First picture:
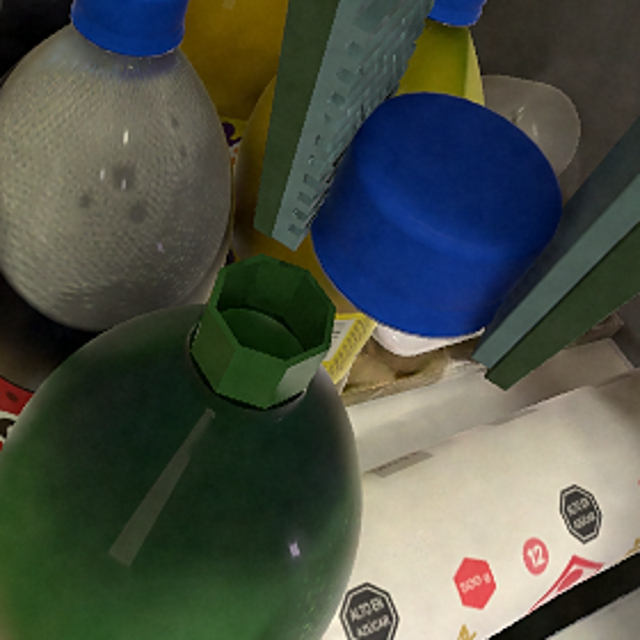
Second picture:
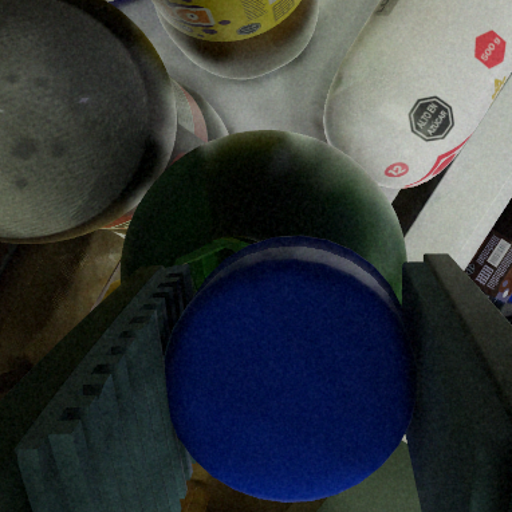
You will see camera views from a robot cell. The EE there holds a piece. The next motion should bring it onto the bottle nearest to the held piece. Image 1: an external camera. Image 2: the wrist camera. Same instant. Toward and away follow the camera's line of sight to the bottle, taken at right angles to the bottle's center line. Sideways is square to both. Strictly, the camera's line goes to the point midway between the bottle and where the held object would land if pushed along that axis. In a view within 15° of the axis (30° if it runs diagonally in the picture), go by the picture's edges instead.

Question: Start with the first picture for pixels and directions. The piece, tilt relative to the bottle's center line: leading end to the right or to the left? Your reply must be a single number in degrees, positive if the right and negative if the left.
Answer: 1
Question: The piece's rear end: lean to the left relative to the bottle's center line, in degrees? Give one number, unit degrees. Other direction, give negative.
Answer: 1
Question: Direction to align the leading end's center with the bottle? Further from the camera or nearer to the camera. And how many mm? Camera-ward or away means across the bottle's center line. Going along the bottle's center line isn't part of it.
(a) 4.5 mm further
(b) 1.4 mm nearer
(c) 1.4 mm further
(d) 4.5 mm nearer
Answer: a
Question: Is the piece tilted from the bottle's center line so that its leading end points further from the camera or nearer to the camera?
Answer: Further
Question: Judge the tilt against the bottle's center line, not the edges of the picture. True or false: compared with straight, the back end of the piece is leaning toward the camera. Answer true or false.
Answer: true
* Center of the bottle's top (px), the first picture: (273, 307)
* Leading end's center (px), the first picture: (412, 245)
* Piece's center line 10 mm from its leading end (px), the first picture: (438, 203)
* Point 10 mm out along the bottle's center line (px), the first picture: (289, 275)
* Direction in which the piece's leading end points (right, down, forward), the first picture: [-0.22, 0.63, 0.74]
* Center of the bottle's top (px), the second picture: (223, 304)
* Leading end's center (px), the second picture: (295, 348)
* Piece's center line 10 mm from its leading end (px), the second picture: (291, 370)
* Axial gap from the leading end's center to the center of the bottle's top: 34.4 mm
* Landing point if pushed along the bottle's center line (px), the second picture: (302, 315)
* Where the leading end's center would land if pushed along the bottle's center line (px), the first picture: (335, 366)
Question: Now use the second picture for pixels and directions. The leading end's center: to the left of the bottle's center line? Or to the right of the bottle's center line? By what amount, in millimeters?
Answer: 15.4 mm right
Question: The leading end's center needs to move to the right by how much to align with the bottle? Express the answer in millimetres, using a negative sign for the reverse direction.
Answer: -15.4
